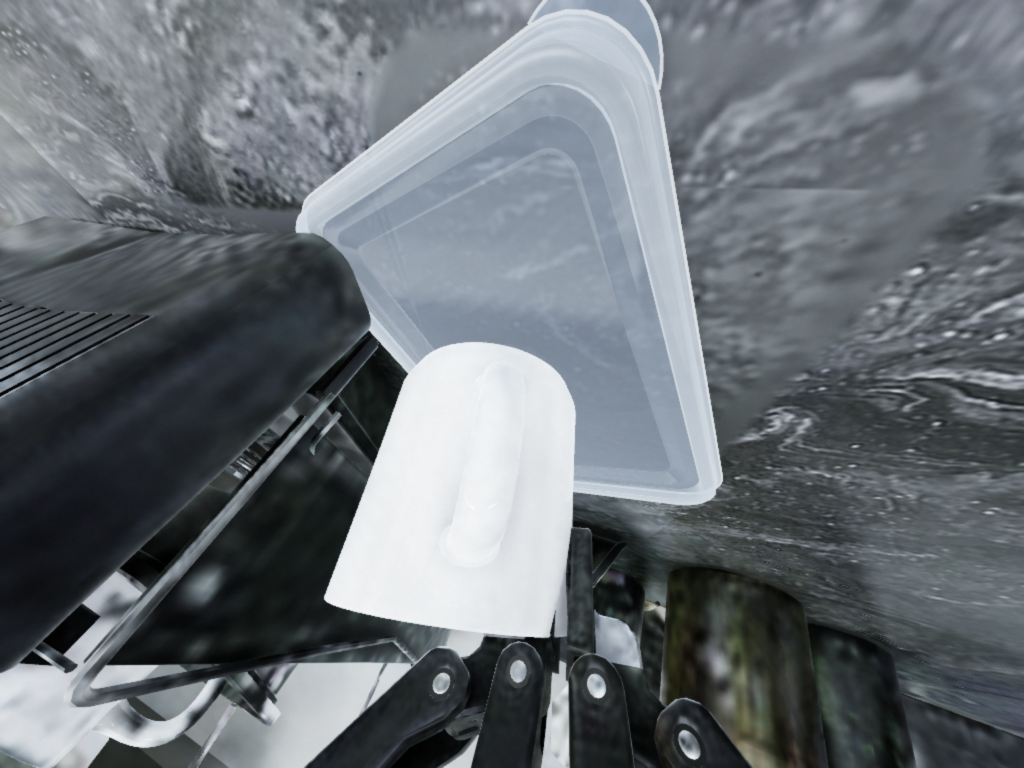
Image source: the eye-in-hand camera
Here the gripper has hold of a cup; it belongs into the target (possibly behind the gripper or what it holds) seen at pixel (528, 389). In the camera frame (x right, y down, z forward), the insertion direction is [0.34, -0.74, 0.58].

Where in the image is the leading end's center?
[492, 386]

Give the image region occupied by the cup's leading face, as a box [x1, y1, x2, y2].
[419, 339, 567, 419]

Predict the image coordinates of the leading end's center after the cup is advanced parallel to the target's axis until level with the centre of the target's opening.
[500, 371]

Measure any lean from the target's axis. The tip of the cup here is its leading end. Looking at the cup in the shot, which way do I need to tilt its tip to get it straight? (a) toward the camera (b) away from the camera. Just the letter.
b

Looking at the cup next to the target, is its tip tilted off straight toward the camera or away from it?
Its tip is tilted off toward the camera.

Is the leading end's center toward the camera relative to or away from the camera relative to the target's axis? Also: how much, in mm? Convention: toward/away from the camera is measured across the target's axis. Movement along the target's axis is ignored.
Toward, 4.6 mm

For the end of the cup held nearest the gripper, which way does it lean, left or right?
right

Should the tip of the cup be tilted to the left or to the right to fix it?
The tip should be tilted to the right.
